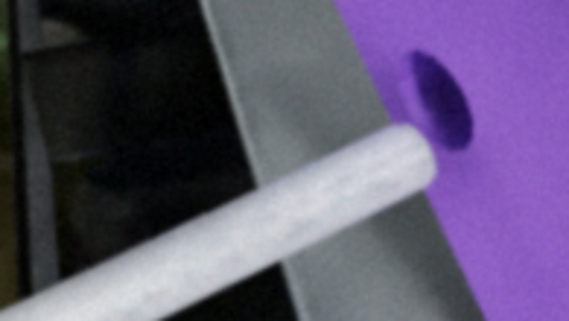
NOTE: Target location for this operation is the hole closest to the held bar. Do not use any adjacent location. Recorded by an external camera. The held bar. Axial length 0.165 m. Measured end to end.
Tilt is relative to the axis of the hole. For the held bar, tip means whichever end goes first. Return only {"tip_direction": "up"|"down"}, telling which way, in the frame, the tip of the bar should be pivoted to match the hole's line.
{"tip_direction": "up"}

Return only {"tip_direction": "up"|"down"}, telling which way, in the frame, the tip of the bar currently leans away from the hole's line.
{"tip_direction": "down"}

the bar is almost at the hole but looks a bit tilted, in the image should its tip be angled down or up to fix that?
its tip should be angled up.

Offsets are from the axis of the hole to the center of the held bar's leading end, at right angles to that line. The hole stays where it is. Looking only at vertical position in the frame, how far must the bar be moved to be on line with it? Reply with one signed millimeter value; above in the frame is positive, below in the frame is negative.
+5 mm

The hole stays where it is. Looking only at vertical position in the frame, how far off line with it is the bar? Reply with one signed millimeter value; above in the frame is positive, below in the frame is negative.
-5 mm

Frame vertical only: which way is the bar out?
Toward the bottom
